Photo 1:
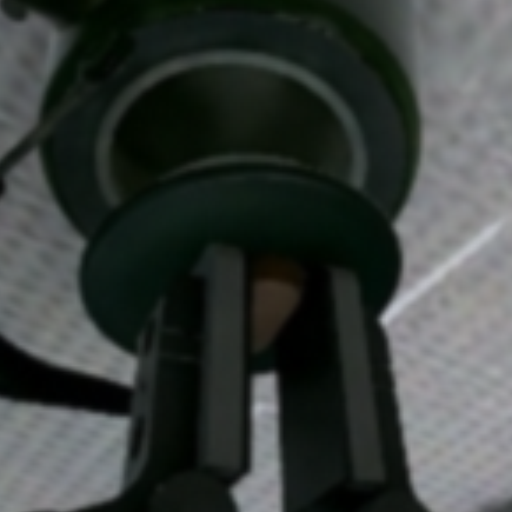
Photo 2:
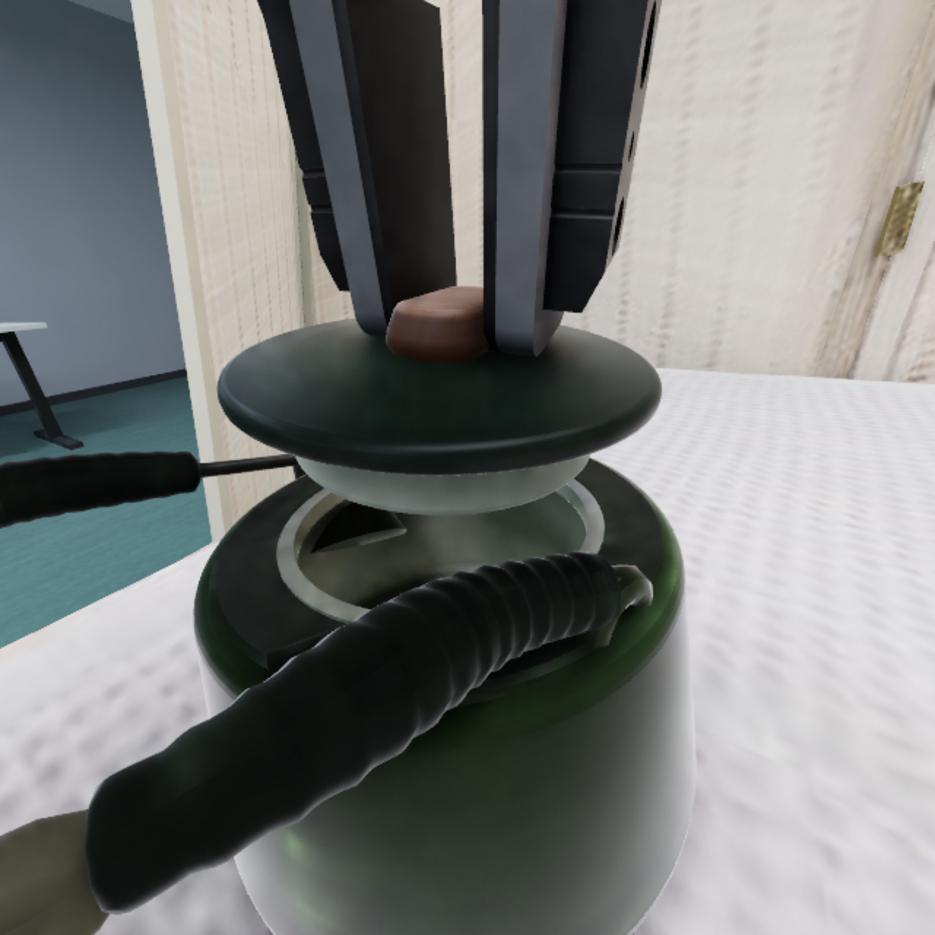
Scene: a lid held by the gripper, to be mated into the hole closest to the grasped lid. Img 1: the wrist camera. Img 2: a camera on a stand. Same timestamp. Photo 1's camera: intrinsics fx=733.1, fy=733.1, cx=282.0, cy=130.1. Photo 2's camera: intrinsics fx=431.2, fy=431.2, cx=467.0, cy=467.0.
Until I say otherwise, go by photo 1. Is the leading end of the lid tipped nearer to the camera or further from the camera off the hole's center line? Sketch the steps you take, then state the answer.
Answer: If it were straight, the lid would be seen about 42° from end-on
It's seen about 48° from end-on
Its back end leans 48 - 42 = 6° further from the camera, so its leading end points nearer to the camera
Final answer: Nearer

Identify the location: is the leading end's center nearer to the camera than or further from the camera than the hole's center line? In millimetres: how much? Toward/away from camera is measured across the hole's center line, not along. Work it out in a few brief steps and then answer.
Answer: Photo 1: leading end at (240, 237), hole at (231, 171)
Photo 2: leading end at (445, 433), hole at (441, 510)
Let g be the gap along the axis, d the offset away from photo 1's camera, and s the offset to the right in photo 1
s ≈ 2.7 mm
In photo 1 it looks 13.3 mm out along the axis: 0.6 g + 0.8 d - 0.01 s = 13.3
In photo 2 it looks 12.7 mm out along the axis: 0.87 g - 0.49 d - 0.09 s = 12.7
Solving: g = 17.1 mm, d = 3.9 mm
Final answer: Further, 3.9 mm

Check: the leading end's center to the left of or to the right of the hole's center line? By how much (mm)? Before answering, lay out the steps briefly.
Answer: Leading end at (240, 237), hole at (231, 171)
Gap along the axis ≈ 17.0 mm
Pushed straight in, it lands at (242, 185)
Its miss has a component of 12.0 px to the right
Scale that way ≈ 4.51 px/mm
Offset = 12.0 / 4.51 = 2.7 mm
Final answer: Right, 2.7 mm

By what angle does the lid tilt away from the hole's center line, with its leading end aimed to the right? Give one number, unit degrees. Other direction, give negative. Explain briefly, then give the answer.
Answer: Leading end at (240, 237)
10 mm back along its center line: (243, 276)
If it were straight, that would be at (238, 272)
The difference has a component of 4.5 px to the right
At about 5.17 px/mm, that's 4.5 / 5.17 = 0.9 mm
Its back end leans asin(0.9 / 10) = 5° that way, so its leading end points to the left
Final answer: -5

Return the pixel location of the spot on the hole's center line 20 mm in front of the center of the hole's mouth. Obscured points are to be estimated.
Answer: (227, 232)

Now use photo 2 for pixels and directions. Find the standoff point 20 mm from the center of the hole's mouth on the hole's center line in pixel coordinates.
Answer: (431, 409)

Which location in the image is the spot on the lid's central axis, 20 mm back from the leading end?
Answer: (444, 306)

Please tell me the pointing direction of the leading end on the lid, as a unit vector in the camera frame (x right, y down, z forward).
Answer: [-0.02, 0.86, 0.51]

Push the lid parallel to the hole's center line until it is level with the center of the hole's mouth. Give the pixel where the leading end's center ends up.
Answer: (453, 521)

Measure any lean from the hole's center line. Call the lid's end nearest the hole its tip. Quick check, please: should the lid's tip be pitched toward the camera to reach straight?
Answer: Yes

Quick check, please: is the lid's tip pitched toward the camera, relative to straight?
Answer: No
